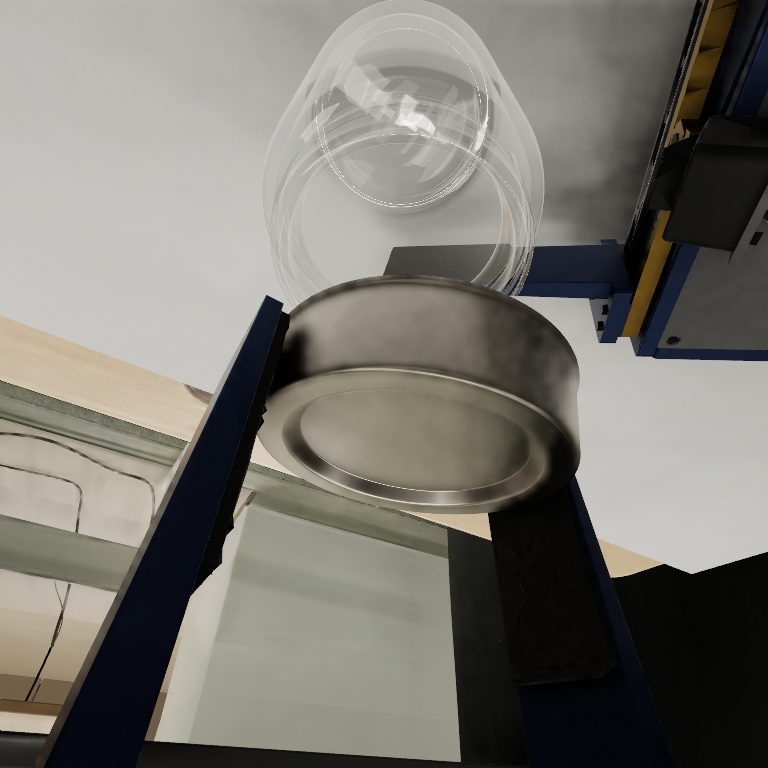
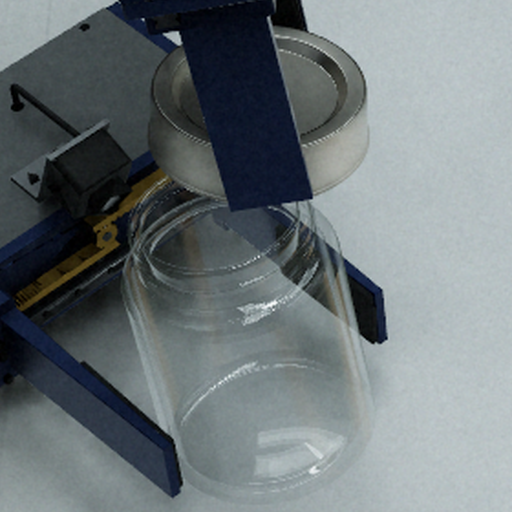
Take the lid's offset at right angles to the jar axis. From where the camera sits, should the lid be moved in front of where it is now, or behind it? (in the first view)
in front

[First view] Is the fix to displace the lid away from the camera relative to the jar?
No

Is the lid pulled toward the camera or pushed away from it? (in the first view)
pushed

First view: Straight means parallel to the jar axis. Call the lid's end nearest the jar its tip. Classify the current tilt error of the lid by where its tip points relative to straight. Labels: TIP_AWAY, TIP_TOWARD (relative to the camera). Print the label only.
TIP_TOWARD

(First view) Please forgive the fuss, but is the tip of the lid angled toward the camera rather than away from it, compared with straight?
Yes

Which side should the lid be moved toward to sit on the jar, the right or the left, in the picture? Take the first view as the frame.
left

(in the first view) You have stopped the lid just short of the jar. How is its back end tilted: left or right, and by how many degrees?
Left, 7.0°

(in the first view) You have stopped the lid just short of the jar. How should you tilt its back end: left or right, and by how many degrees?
Right, 7.0°
